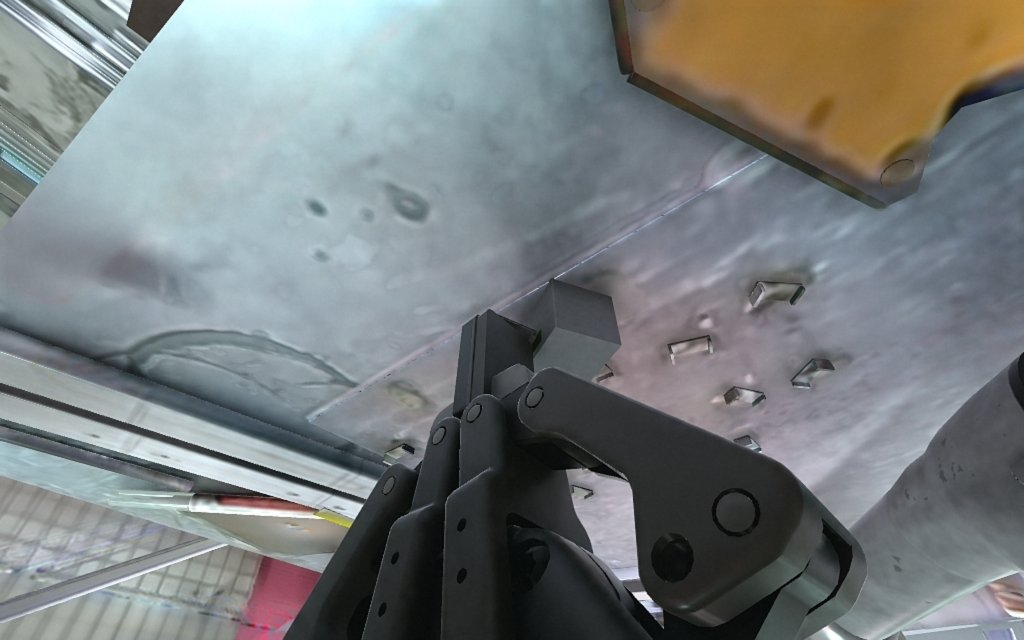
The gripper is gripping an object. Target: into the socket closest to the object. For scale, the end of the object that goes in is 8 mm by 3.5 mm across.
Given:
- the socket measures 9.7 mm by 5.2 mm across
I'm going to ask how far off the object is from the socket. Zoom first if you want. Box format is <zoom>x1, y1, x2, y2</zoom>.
<zoom>490, 290, 590, 390</zoom>
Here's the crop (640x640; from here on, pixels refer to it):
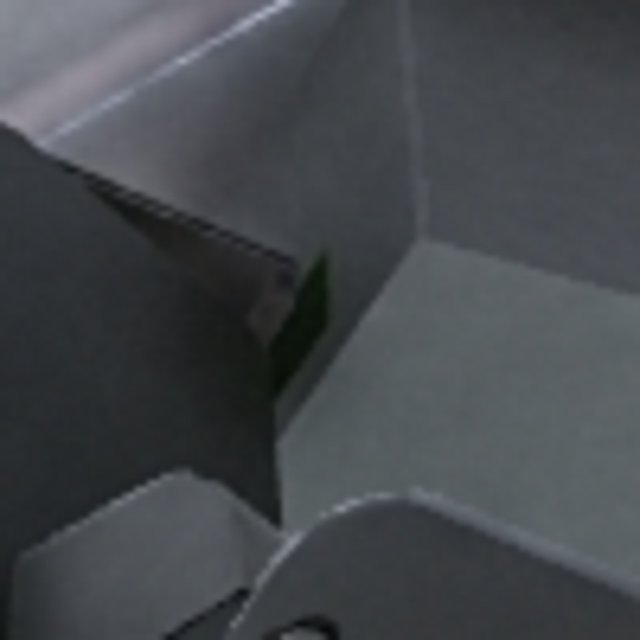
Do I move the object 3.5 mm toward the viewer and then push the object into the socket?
No. That move goes the wrong way. Swing the object's back end 8° toward the bottom of the picture and 5° toward the viewer, pivoting on its leading end. Turn it 9° clockwise, as seen from its back end. Move the object 3.5 mm away from the viewer. Then push it straight in.
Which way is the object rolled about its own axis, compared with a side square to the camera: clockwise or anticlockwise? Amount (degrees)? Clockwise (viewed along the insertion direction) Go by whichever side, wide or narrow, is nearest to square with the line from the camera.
clockwise, 35°
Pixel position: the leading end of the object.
(266, 332)
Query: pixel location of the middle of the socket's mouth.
(290, 341)
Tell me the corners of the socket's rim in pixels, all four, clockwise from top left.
(324, 249), (329, 322), (255, 431), (253, 358)
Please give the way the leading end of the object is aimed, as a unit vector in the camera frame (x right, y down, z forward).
[0.91, 0.39, 0.17]
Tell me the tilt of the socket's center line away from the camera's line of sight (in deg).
71°
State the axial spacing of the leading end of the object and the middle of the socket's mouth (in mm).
2.6 mm
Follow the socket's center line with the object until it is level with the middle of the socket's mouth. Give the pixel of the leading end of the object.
(311, 344)
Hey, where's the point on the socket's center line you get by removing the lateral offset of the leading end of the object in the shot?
(246, 329)
